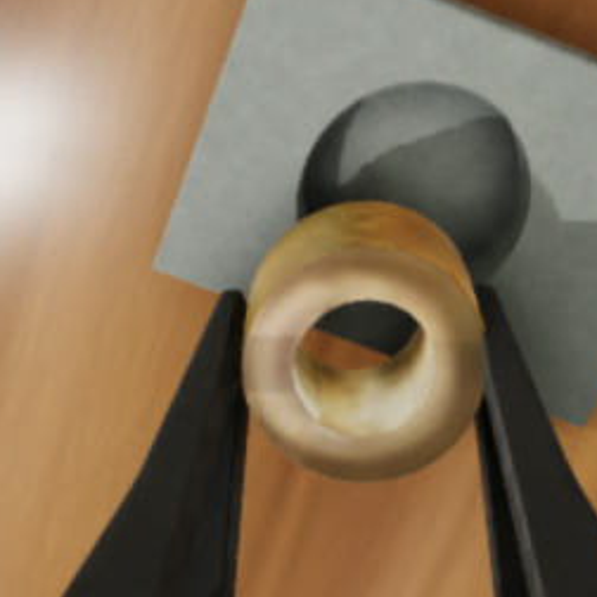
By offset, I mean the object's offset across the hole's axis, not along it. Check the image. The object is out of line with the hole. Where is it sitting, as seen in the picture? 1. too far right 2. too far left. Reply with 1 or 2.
2
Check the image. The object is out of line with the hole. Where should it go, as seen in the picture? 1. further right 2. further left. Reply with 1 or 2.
1
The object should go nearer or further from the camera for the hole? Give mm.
Nearer, 19.6 mm.
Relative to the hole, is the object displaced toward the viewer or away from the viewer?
Away from the viewer
